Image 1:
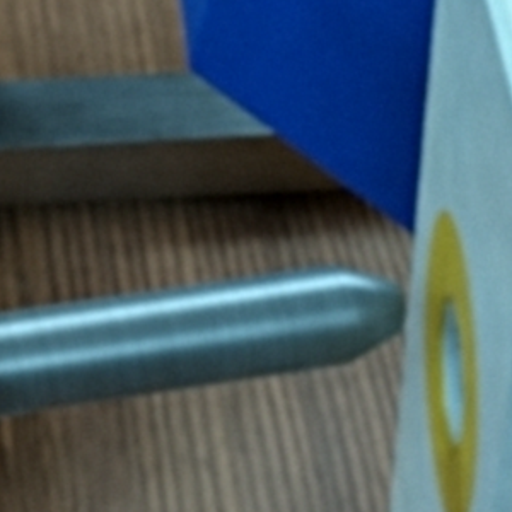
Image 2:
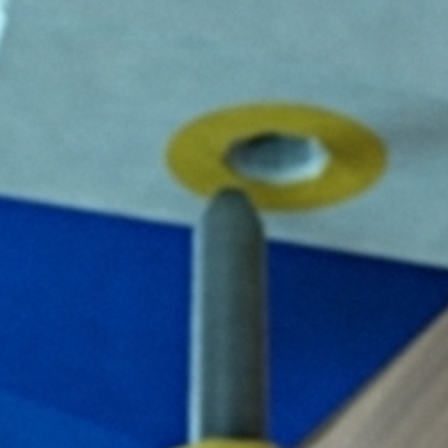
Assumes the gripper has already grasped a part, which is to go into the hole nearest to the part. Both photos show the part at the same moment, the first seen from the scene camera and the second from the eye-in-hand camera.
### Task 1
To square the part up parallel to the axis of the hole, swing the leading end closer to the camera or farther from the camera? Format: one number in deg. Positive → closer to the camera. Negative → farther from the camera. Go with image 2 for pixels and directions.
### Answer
9

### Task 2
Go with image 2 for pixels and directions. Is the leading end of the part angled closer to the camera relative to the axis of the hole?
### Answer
no

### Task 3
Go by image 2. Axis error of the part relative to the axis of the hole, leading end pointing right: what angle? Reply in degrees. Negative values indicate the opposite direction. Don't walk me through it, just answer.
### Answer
-1

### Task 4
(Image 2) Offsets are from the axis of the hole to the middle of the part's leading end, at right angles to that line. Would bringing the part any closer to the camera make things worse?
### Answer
No
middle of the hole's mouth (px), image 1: x=449, y=371
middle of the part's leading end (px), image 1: x=400, y=306
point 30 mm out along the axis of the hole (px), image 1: x=75, y=391
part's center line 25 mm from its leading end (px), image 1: x=93, y=351
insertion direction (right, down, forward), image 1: [1.00, -0.05, 0.01]
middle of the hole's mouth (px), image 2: x=275, y=160
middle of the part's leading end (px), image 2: x=230, y=195
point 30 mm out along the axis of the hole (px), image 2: x=272, y=405
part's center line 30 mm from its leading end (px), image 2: x=229, y=424
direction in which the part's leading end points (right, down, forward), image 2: [0.01, -0.75, 0.66]
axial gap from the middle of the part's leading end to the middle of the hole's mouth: 0.4 cm
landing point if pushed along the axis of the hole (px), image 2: x=231, y=166
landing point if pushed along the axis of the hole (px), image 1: x=448, y=304

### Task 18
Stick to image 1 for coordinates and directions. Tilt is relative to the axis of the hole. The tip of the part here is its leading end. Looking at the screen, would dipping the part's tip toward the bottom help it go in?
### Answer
Yes

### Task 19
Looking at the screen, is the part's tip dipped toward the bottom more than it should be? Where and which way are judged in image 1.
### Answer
No
